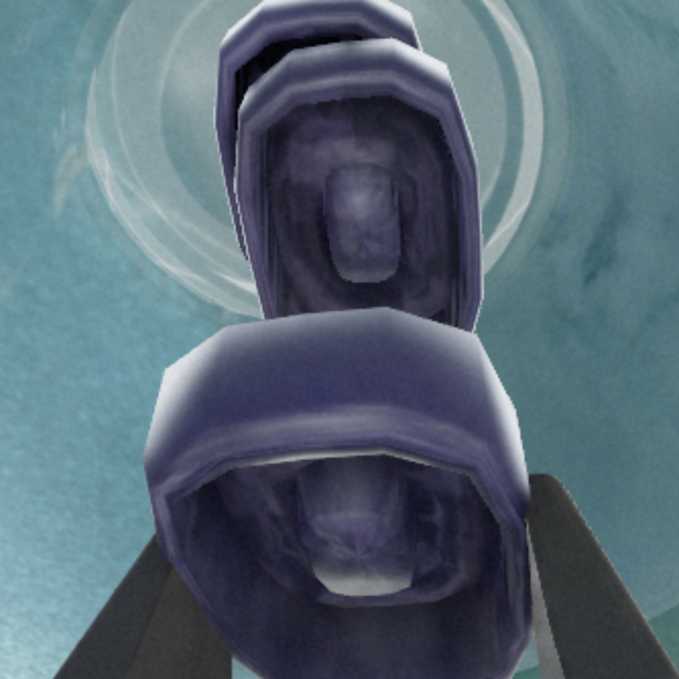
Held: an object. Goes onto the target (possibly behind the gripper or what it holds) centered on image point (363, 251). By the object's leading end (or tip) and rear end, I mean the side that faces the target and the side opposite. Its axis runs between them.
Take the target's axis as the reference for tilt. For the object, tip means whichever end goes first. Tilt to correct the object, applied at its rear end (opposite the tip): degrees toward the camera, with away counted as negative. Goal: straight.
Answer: 10°

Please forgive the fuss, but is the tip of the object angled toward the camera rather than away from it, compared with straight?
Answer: Yes

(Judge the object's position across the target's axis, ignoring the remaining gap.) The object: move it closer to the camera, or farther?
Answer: Closer

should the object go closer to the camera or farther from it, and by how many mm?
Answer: closer to the camera, 6.8 mm
